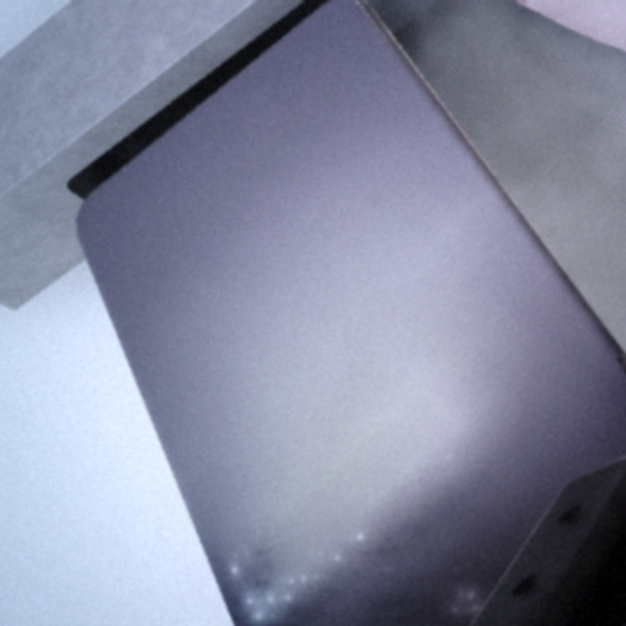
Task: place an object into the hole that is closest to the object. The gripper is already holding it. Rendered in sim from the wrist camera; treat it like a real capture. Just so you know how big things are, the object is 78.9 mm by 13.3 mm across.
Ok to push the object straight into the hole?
Not yet. Swing the object's tail end 8 degrees to the left and 4 degrees toward the viewer, pivoting on its leading end. Shift the object 4.0 mm away from the viewer. Then slide it straight in.

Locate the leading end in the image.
(219, 112)

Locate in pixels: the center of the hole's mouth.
(217, 101)

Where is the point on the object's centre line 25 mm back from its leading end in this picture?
(262, 190)

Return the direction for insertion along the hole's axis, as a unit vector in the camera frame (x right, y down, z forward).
[-0.33, -0.75, 0.57]

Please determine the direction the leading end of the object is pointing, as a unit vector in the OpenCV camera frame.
[-0.46, -0.74, 0.49]

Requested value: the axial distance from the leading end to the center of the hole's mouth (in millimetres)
8.5

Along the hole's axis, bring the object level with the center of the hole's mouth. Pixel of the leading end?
(211, 87)

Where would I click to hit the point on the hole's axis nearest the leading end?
(225, 125)

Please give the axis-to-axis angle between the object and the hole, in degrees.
9
